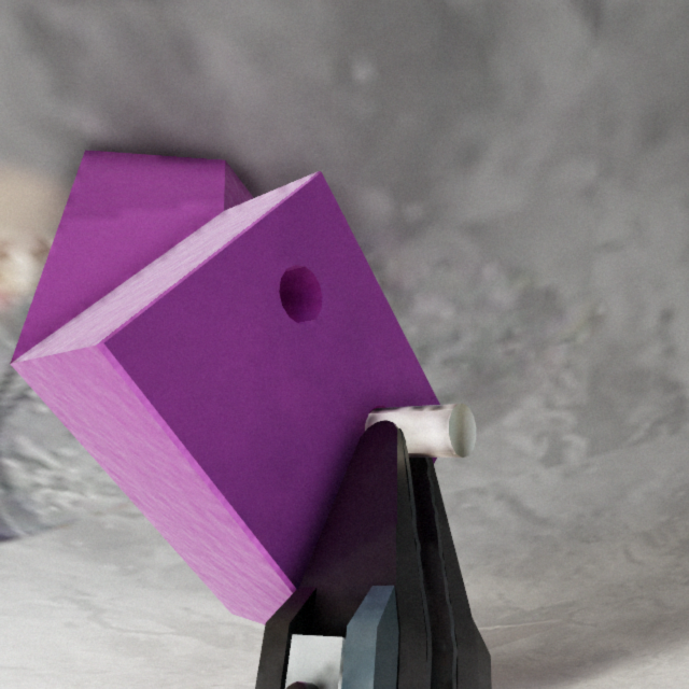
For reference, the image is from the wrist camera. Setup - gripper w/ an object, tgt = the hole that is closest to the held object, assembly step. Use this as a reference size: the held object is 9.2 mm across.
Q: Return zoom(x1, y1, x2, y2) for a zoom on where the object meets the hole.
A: zoom(320, 320, 510, 510)
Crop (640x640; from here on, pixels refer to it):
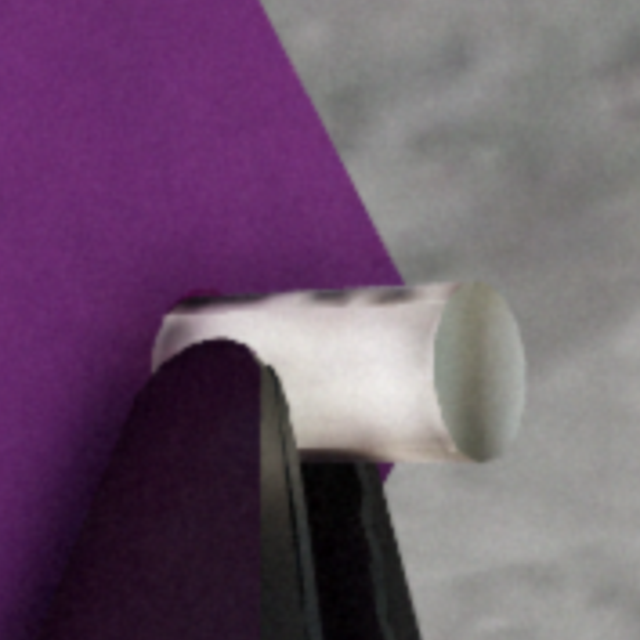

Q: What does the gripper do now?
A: Shift the object 2.4 mm further from the camera. Then push it straight in.
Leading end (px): (203, 376)
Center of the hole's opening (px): (207, 376)
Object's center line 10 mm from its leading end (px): (352, 373)
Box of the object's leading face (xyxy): [151, 295, 251, 458]
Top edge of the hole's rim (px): (206, 286)
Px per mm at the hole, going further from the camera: 10.6
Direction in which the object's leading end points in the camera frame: [-0.74, 0.12, 0.66]
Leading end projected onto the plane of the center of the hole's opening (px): (181, 376)
